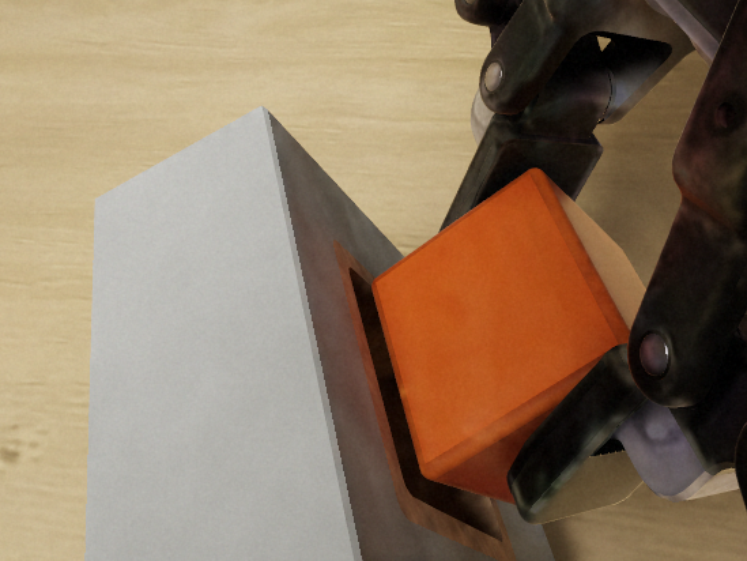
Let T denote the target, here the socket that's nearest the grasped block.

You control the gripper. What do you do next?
Tilt the grasped block's rear end 5° toward the bottom of the picture and 10° away from the viewer, pivoting on its leading end. Move the grasped block 3.1 mm toward the viewer. Then guide it straight in.
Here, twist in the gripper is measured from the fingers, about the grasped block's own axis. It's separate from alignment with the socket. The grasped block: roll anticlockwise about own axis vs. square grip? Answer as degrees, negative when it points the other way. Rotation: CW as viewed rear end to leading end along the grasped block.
+1
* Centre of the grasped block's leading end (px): [452, 399]
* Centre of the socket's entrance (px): [427, 406]
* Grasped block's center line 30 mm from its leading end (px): [584, 316]
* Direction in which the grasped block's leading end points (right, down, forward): [-0.79, 0.57, 0.23]
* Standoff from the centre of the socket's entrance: 4.0 mm
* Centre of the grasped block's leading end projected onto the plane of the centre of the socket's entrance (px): [433, 408]
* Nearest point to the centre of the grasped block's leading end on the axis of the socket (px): [446, 396]
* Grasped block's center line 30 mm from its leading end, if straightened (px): [594, 326]
